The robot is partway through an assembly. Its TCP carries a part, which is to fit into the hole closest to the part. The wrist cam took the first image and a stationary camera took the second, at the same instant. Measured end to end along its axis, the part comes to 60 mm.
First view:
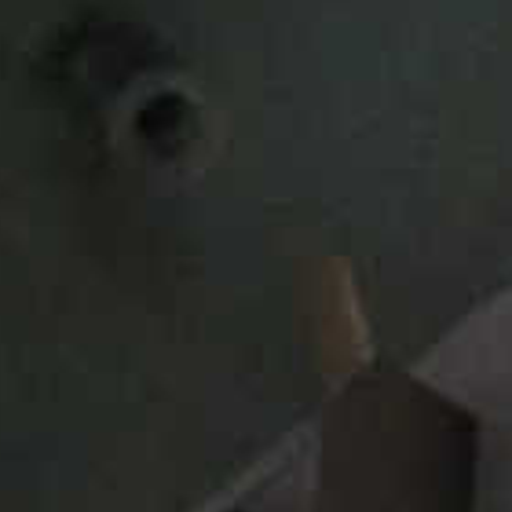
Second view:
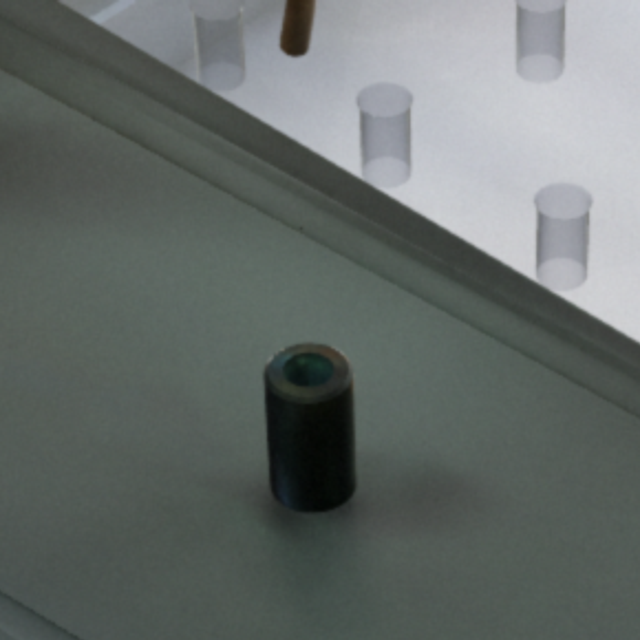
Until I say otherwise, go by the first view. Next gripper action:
Tilt the part's rear end 6° to the right and 11° toward the top of the picture, pivoting on its leading end. Move the part 2 mm to the left. Then guide it straight in.
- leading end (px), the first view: (324,271)
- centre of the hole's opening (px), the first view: (168,126)
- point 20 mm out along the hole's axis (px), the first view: (235,209)
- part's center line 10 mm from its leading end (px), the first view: (349,366)
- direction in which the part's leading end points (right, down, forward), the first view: [-0.05, -0.52, 0.85]
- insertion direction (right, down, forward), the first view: [-0.17, -0.34, 0.92]
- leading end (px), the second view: (293,47)
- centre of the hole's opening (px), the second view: (308,369)
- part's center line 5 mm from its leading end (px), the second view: (300,5)
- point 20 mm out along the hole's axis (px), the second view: (300,195)
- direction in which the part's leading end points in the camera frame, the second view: [-0.19, 0.59, 0.78]
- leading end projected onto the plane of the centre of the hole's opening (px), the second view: (307,357)
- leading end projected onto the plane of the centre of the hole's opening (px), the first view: (192,117)
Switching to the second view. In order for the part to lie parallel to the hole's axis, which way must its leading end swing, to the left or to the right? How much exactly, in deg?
right, 8°
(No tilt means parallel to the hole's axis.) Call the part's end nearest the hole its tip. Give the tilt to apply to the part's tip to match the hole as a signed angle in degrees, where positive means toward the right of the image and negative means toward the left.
+8°
